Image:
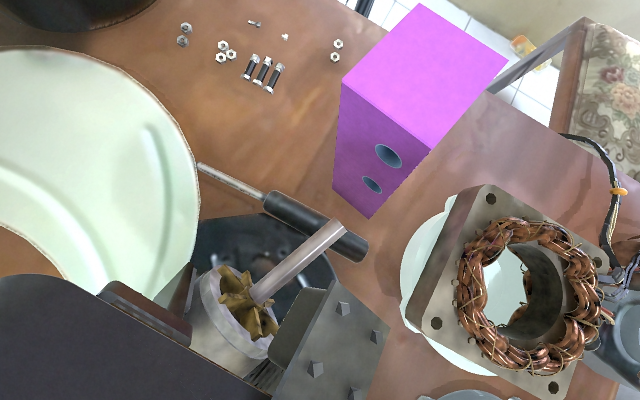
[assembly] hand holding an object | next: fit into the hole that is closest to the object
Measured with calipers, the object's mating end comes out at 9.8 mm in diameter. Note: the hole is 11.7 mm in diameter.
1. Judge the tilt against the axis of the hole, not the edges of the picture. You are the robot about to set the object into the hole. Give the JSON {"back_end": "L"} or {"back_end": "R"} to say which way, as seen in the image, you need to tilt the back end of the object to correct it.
{"back_end": "R"}

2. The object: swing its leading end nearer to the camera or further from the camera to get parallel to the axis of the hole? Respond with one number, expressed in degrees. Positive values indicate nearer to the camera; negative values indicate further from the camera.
-8

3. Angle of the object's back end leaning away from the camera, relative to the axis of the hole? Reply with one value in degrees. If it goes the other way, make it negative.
+8

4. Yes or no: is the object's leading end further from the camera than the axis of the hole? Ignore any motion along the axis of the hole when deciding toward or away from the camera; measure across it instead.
yes

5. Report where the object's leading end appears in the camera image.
[341, 223]

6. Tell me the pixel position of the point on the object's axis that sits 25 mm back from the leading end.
[303, 255]

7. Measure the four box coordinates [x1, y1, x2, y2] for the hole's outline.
[363, 176, 381, 192]

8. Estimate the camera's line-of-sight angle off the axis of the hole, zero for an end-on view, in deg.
71

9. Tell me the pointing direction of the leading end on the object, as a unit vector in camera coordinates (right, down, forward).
[0.76, -0.65, 0.01]

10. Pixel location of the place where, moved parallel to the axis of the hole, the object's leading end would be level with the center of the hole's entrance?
[371, 189]

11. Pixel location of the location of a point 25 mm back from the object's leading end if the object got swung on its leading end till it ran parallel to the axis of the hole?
[308, 261]

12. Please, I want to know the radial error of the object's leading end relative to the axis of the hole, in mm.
5.3
